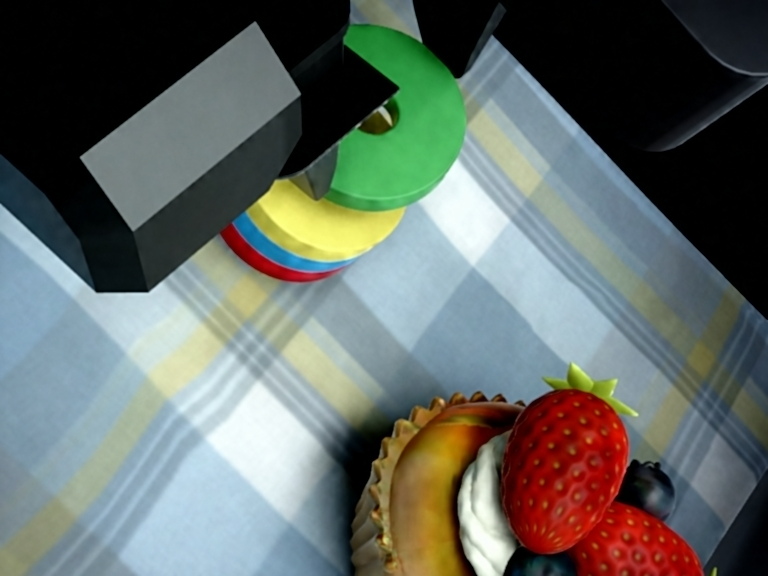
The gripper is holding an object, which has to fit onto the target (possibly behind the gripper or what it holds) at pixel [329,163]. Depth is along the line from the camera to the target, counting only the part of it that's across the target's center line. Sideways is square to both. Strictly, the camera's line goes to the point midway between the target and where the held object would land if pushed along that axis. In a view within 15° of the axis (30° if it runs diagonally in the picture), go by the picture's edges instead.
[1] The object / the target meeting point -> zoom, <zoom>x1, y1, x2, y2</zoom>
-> <zoom>170, 0, 580, 410</zoom>
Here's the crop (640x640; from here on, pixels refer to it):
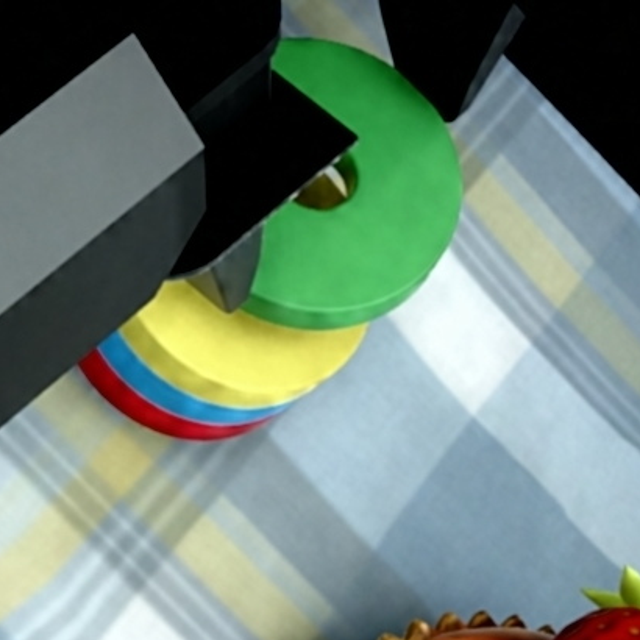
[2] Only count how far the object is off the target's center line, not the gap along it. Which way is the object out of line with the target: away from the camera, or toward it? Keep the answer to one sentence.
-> It is out of line away from the camera.
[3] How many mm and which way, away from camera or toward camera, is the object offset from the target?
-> 7 mm away from the camera.
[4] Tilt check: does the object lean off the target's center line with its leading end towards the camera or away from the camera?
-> Away
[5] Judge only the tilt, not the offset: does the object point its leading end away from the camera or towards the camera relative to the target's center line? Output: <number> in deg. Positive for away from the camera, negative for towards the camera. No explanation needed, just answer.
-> 11
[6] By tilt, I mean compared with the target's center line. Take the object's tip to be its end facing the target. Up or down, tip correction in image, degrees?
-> Up 10°
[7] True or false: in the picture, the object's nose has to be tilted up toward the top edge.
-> True
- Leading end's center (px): [306, 194]
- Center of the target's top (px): [248, 255]
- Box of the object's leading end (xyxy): [159, 62, 449, 331]
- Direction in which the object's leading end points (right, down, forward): [-0.21, 0.31, 0.93]
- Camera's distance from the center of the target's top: 32.5 cm
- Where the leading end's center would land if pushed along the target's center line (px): [272, 224]
